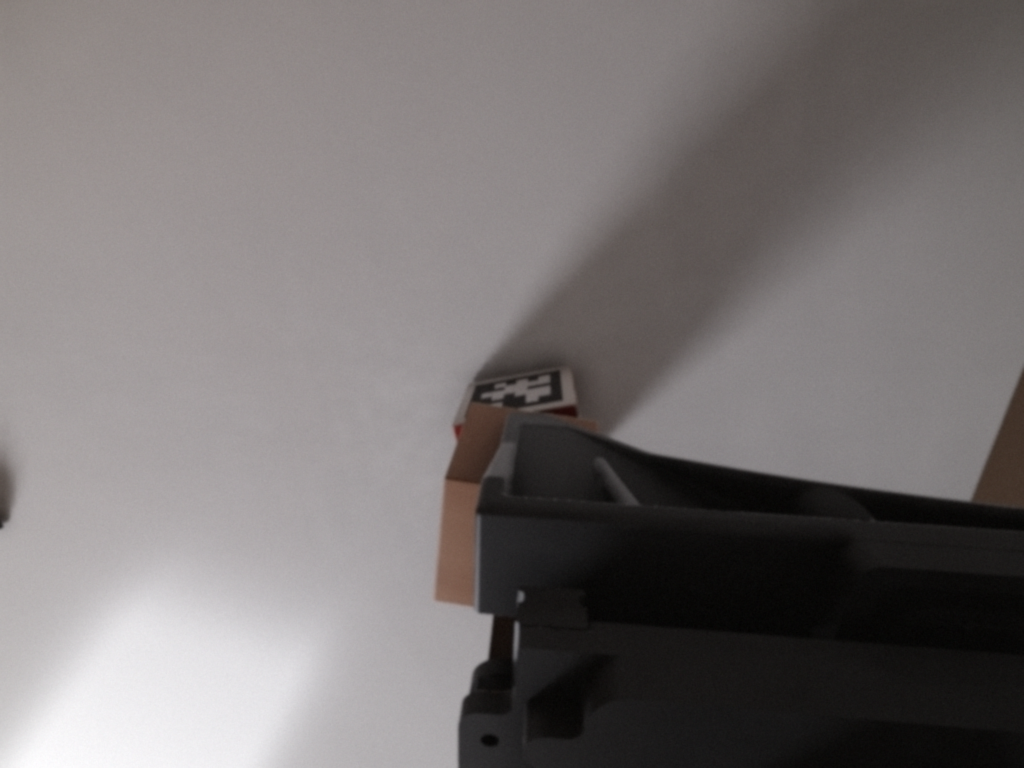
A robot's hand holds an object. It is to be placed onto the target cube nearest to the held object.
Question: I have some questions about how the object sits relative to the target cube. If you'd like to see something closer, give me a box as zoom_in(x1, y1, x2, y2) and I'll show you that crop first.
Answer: zoom_in(380, 330, 630, 580)
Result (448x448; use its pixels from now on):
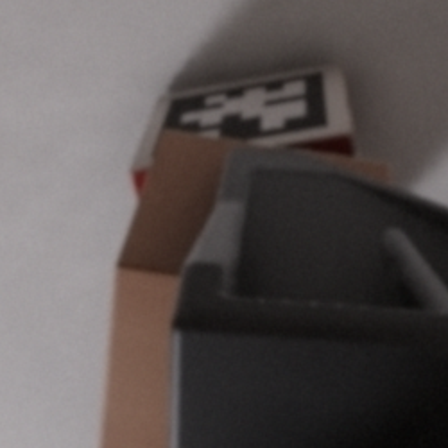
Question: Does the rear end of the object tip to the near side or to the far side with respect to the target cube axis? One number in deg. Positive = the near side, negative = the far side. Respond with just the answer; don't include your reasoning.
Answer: -4
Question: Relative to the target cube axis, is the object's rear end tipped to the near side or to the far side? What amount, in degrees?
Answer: far side, 4°
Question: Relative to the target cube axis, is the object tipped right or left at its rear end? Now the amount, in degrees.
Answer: left, 2°
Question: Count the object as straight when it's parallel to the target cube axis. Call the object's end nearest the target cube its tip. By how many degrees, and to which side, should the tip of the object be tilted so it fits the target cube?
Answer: 2° to the left
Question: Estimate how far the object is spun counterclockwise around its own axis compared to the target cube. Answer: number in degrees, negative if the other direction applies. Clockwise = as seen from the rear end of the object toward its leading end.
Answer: -20
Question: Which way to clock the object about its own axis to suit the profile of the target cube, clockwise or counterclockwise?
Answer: counterclockwise
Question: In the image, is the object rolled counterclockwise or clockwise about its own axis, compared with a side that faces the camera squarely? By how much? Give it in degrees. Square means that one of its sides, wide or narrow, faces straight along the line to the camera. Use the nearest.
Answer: clockwise, 3°
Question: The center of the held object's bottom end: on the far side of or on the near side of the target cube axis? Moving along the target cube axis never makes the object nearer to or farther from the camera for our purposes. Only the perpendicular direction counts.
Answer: near side
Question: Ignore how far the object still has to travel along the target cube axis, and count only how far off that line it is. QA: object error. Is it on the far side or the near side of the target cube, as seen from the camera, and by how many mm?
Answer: Near side, 3.8 mm
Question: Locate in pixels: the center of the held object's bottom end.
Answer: (262, 241)
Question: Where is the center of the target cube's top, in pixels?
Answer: (261, 253)
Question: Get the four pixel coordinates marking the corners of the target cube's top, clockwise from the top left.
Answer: (125, 170), (353, 130), (390, 332), (177, 364)
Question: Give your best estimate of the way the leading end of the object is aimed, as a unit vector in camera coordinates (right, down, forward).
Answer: [0.08, -0.39, 0.92]
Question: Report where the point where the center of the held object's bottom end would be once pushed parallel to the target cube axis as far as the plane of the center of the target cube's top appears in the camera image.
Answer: (262, 234)
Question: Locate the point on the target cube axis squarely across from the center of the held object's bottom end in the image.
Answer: (260, 260)
